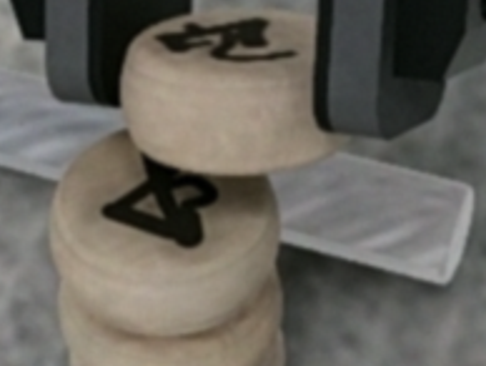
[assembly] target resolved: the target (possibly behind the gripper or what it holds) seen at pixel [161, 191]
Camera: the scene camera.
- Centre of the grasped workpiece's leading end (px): x=242, y=138
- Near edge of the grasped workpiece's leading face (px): x=247, y=180
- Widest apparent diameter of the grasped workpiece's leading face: 224 px
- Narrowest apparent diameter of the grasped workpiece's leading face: 79 px
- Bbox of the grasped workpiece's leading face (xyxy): [130, 101, 355, 180]
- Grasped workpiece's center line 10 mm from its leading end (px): x=240, y=49
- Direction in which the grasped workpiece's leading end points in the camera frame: [0.06, 0.93, 0.37]
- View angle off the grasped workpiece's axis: 69 deg
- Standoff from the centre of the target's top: 5.5 mm
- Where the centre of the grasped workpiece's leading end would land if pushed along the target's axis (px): x=243, y=175
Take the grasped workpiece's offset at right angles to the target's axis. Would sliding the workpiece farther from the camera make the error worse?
Yes
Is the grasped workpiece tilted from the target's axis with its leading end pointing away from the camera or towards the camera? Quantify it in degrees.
Towards, 24 deg
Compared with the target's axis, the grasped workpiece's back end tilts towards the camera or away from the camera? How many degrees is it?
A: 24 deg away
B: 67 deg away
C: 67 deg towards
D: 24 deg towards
A
